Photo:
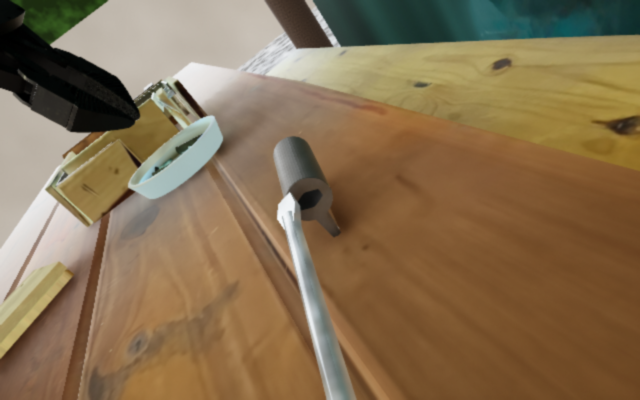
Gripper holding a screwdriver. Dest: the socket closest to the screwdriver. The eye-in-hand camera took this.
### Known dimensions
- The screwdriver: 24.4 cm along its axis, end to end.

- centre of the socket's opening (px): [309, 199]
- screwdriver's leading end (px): [284, 199]
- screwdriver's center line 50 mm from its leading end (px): [304, 268]
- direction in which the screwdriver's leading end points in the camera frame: [-0.19, -0.42, 0.89]
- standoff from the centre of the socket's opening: 1.7 mm
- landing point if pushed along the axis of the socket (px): [284, 197]
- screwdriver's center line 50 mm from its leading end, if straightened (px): [303, 268]
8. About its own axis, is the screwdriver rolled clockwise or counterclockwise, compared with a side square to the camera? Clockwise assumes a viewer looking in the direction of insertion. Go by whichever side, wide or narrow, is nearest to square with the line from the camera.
counterclockwise
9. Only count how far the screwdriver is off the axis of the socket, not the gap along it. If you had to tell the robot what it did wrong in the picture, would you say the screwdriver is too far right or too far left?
I'd say it's too far left.
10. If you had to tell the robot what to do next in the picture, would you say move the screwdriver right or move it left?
I'd say move it right.
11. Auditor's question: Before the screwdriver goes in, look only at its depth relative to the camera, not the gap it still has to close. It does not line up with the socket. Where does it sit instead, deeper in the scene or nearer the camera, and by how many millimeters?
Nearer the camera, 4.5 mm
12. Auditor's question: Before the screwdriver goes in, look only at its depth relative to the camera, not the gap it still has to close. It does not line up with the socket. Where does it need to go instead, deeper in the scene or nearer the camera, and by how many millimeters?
Deeper in the scene, 4.5 mm
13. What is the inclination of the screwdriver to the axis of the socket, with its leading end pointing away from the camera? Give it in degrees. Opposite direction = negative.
0
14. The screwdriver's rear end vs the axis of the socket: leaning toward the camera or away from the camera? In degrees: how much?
0°
